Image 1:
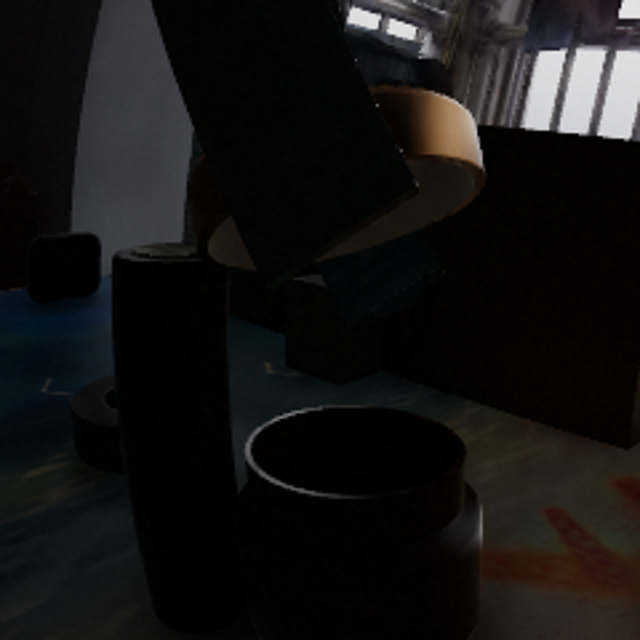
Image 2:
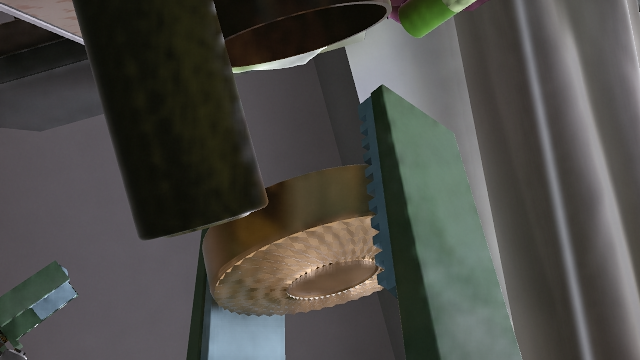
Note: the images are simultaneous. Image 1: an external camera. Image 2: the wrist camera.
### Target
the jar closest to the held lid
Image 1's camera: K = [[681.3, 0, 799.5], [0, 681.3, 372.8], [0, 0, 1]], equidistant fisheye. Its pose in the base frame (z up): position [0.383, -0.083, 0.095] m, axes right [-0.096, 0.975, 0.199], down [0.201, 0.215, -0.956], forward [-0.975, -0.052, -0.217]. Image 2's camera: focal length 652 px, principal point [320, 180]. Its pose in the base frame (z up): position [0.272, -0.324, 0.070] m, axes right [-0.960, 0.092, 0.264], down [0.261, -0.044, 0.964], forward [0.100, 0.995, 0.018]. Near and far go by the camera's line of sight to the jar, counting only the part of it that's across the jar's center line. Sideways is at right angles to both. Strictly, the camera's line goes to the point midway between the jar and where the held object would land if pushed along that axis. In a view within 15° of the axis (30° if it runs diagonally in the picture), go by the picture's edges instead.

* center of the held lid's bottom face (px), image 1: [342, 220]
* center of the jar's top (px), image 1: [355, 445]
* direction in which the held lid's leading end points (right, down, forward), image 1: [0.27, 0.96, 0.11]
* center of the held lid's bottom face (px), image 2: [318, 225]
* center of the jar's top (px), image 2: [295, 37]
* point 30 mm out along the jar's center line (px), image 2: [329, 161]
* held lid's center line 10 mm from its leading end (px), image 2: [329, 264]
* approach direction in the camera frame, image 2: [-0.26, -0.96, -0.02]
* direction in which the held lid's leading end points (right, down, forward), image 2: [-0.25, -0.86, 0.45]
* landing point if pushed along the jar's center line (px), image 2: [269, 45]
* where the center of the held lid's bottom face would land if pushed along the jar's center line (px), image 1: [333, 454]

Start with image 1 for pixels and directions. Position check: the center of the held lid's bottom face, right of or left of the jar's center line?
left

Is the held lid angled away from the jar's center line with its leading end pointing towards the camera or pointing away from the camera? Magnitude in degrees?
22 deg towards

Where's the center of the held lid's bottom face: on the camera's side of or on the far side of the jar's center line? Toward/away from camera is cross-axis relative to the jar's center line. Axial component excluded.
camera's side

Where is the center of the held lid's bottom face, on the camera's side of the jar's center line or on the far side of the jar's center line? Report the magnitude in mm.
4.6 mm to the camera's side

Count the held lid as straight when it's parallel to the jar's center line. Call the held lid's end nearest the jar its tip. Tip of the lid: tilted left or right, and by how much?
Right by 17°

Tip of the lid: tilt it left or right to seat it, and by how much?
Left by 17°

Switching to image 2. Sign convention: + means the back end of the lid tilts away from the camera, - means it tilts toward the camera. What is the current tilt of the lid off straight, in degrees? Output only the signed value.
-28

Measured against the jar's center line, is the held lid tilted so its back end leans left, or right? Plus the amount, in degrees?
1 deg right
